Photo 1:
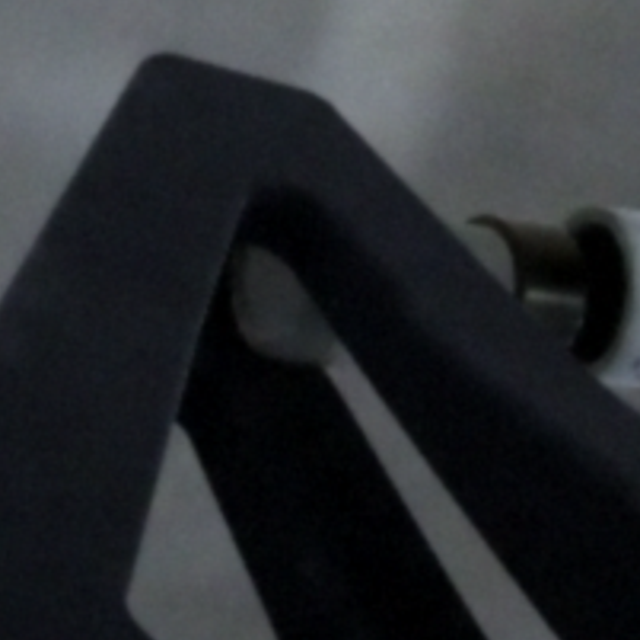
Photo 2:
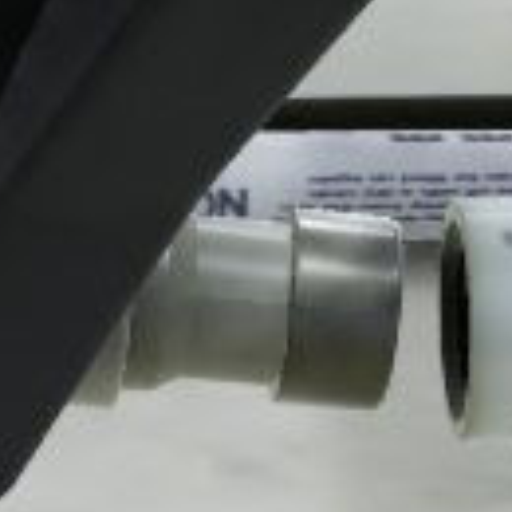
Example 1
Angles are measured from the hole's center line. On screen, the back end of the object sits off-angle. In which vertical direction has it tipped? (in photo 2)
Up
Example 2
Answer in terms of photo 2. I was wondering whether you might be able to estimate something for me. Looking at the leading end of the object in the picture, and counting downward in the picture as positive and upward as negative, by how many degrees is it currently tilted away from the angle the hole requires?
+7°
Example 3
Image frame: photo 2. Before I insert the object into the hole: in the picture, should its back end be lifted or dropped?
Dropped
